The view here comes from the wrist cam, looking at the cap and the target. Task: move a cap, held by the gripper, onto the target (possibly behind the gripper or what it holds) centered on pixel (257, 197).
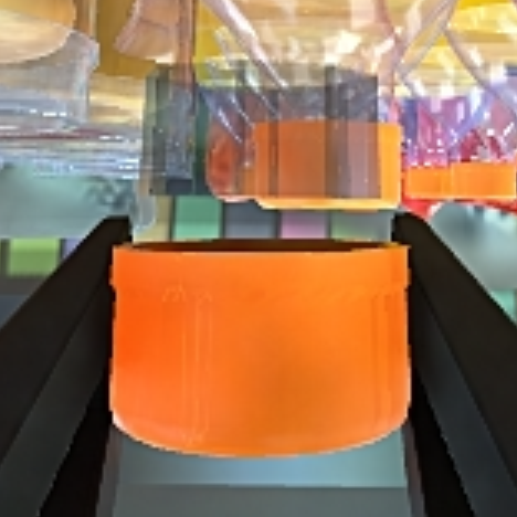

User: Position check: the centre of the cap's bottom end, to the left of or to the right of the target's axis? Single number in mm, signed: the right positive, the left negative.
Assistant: 0.5

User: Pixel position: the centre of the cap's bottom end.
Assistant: (261, 245)

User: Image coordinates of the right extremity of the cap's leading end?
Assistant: (407, 244)

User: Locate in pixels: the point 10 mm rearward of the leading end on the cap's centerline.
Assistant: (260, 351)

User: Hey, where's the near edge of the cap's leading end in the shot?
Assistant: (261, 254)

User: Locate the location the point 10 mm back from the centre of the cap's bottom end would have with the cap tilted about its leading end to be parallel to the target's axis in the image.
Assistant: (259, 351)

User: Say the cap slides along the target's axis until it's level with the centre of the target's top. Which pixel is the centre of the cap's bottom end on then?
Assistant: (262, 197)
